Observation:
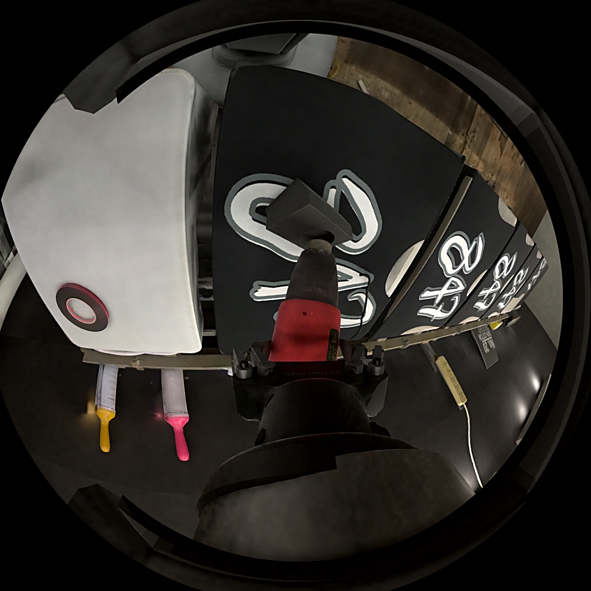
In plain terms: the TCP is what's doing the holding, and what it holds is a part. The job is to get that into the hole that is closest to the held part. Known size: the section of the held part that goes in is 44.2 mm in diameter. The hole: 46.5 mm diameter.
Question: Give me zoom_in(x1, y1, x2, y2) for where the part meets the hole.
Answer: zoom_in(200, 170, 420, 390)
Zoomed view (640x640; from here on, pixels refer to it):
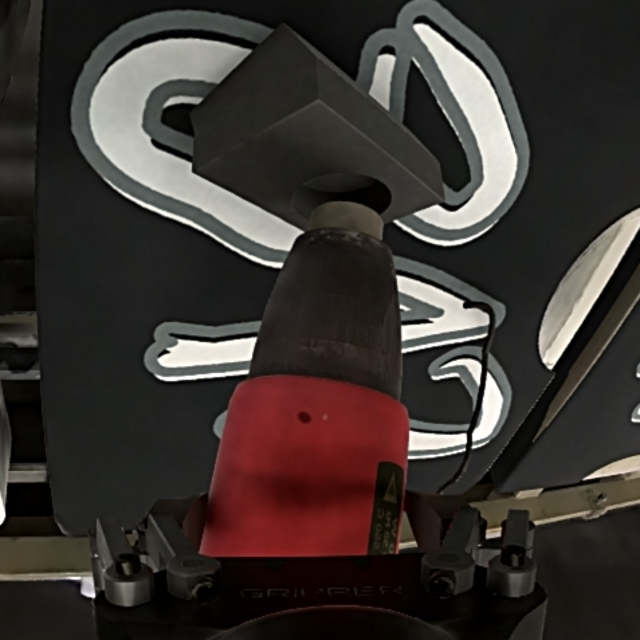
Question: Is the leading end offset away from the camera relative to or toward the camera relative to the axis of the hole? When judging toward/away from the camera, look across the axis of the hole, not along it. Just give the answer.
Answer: Toward
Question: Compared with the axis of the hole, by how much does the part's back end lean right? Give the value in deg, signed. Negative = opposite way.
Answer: -10
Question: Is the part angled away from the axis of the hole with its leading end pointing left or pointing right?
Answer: Right
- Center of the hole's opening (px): (341, 200)
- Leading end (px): (347, 219)
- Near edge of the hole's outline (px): (339, 173)
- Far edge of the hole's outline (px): (343, 224)
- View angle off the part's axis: 60 degrees
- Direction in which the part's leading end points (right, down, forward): [0.16, -0.95, 0.27]
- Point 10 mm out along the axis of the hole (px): (342, 219)
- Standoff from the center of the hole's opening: 16 mm
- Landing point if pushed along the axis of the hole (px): (345, 189)
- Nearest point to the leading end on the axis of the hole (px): (343, 230)
